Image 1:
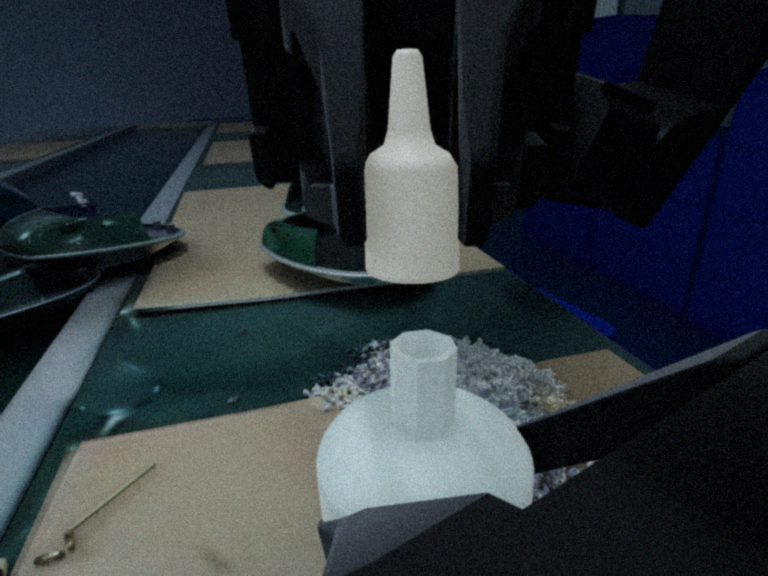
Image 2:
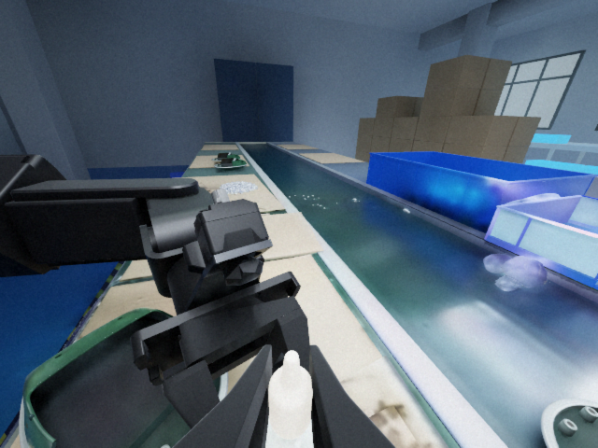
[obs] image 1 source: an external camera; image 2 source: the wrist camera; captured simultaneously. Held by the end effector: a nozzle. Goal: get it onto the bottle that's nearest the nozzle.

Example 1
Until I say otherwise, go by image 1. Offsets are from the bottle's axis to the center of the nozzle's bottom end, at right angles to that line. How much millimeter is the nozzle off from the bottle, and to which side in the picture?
1.9 mm to the left
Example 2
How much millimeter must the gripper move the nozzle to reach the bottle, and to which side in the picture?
1.9 mm to the right
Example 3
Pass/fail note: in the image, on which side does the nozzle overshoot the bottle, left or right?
Left
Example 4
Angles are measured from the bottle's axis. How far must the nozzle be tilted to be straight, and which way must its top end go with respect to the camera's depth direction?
2 degrees, top end toward the camera
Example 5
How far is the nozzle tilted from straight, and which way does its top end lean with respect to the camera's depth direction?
2 degrees, top end away from the camera
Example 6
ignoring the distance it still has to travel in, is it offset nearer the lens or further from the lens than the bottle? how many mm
further from the lens, 1.6 mm
